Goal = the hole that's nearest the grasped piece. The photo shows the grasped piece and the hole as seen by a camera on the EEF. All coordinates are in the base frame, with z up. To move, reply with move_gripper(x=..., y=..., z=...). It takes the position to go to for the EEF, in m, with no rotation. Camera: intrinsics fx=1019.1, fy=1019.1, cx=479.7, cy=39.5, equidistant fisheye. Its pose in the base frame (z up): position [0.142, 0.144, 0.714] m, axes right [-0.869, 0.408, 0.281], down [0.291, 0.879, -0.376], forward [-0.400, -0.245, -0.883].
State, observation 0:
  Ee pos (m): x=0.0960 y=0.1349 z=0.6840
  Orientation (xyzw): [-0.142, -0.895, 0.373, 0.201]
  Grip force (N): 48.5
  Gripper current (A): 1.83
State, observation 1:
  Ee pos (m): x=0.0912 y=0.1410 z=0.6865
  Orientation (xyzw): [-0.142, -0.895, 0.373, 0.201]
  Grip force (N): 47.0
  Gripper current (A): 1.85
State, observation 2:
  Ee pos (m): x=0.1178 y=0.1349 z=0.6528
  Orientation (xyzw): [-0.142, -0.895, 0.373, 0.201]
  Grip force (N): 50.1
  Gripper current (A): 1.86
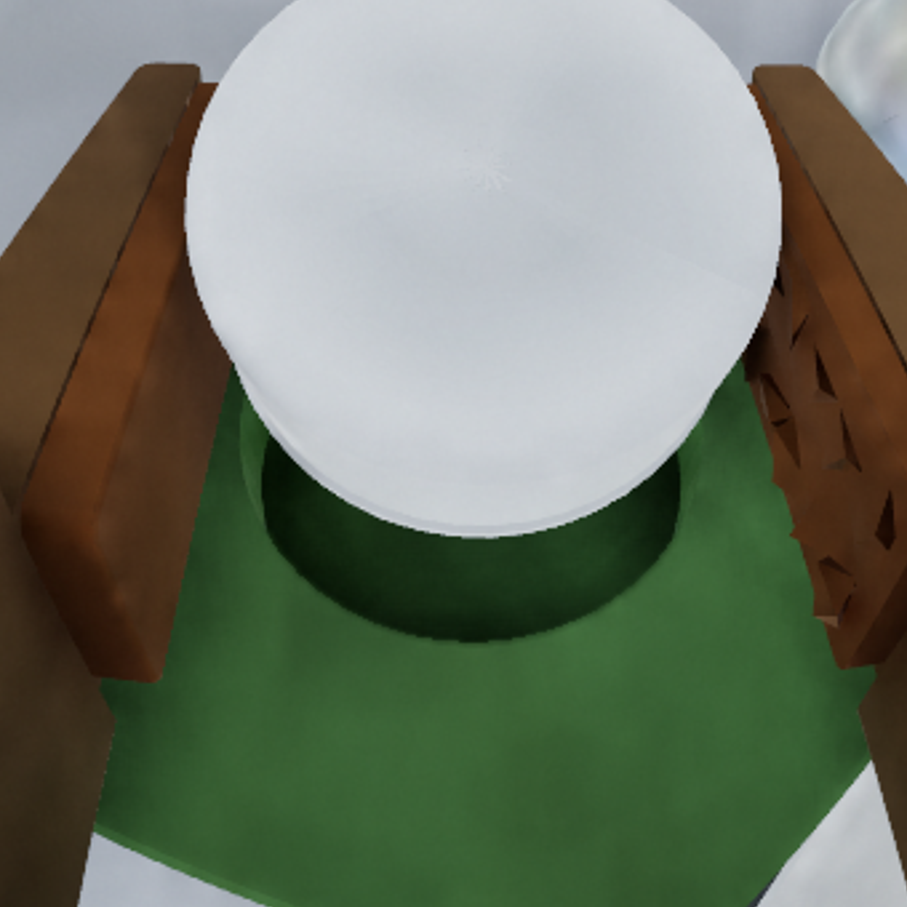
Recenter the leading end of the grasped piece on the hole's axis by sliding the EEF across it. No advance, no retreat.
move_gripper(x=0.1185, y=0.1352, z=0.6529)
